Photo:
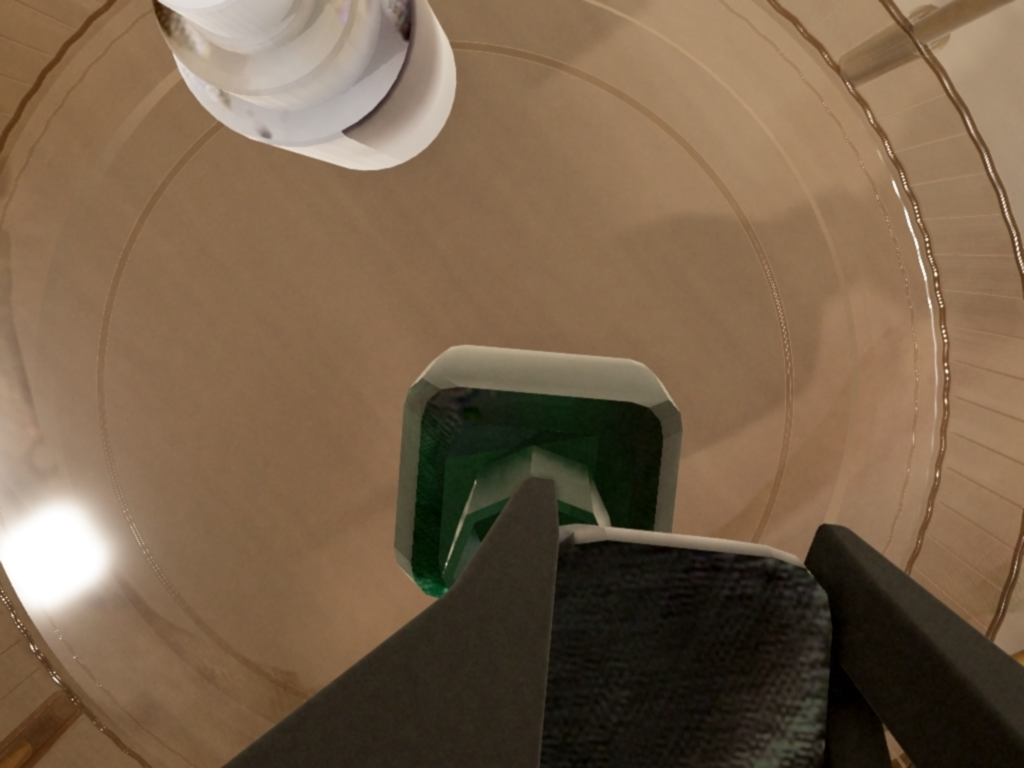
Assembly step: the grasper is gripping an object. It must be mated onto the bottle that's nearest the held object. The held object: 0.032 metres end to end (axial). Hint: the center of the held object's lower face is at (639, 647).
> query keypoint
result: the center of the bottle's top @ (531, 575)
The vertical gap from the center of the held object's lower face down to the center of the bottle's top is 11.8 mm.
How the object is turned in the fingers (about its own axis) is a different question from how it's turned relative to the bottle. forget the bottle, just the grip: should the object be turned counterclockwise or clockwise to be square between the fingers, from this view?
clockwise

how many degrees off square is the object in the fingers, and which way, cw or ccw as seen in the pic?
3° ccw

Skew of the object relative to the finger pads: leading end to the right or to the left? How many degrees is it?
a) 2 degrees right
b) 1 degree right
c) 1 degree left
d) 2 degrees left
a

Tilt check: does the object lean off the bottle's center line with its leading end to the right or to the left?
left

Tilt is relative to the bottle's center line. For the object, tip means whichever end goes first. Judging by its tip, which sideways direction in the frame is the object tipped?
Left

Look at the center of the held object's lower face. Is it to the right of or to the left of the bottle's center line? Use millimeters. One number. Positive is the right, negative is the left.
13

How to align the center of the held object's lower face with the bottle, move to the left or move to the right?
left

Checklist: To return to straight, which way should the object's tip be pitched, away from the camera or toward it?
The tip should be pitched 15° toward the camera.

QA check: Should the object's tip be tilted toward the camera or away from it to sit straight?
The tip should be tilted 15° toward the camera.

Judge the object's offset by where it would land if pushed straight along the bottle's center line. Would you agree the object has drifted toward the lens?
No

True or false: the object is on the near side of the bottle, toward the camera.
False
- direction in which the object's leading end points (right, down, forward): [0.00, 0.13, 0.99]
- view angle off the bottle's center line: 18 degrees
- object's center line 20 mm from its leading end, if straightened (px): (653, 719)
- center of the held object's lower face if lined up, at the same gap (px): (529, 605)
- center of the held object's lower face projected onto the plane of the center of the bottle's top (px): (632, 614)
